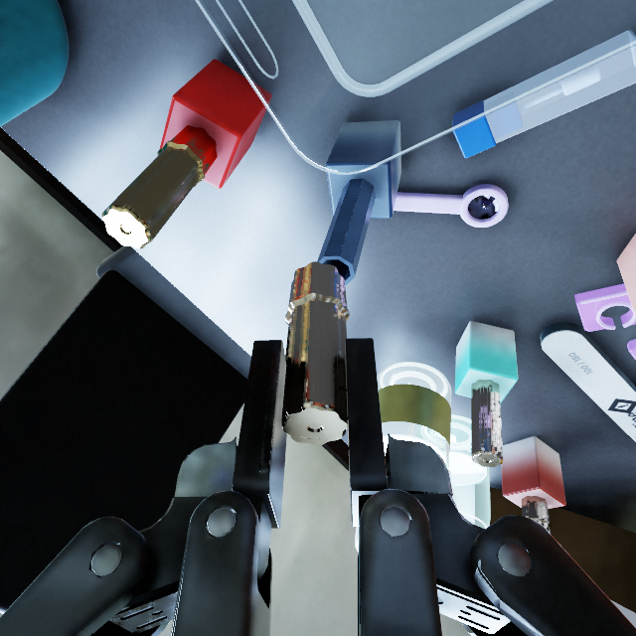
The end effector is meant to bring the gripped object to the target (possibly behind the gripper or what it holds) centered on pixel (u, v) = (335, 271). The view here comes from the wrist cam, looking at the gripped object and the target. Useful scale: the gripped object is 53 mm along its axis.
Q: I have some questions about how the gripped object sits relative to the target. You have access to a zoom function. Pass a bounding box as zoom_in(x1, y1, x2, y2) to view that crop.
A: zoom_in(220, 150, 440, 370)
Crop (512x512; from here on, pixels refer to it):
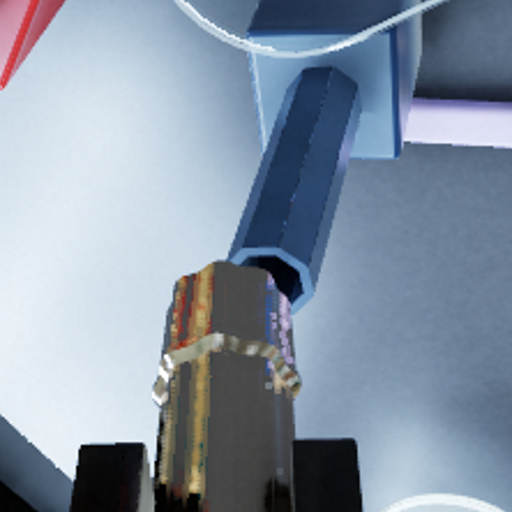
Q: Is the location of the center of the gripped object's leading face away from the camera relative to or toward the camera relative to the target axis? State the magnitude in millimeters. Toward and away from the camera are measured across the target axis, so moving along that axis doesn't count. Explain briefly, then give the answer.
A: Leading end at (227, 311), target at (268, 282)
Gap along the axis ≈ 9.7 mm
Pushed straight on, it lands at (243, 265)
Its miss has a component of 8.6 px toward the camera
Scale that way ≈ 5.33 px/mm
Offset = 8.6 / 5.33 = 1.6 mm
So: 1.6 mm toward
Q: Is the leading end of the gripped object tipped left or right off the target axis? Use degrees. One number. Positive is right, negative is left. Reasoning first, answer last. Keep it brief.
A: Leading end at (227, 311)
30 mm back along its center line: (224, 474)
If it were straight, that would be at (170, 481)
The difference has a component of 49.2 px right
At about 8.66 px/mm, that's 49.2 / 8.66 = 5.7 mm
Its rear end leans asin(5.7 / 30) = 11° that way, so its leading end points left
So: -11
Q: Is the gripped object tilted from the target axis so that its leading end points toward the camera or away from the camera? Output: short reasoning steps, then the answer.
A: If it were straight, the gripped object would be seen about 44° from end-on
It's seen about 38° from end-on
Its rear end leans 44 - 38 = 6° toward the camera, so its leading end points away from the camera
So: away
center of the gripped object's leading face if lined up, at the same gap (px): (253, 328)
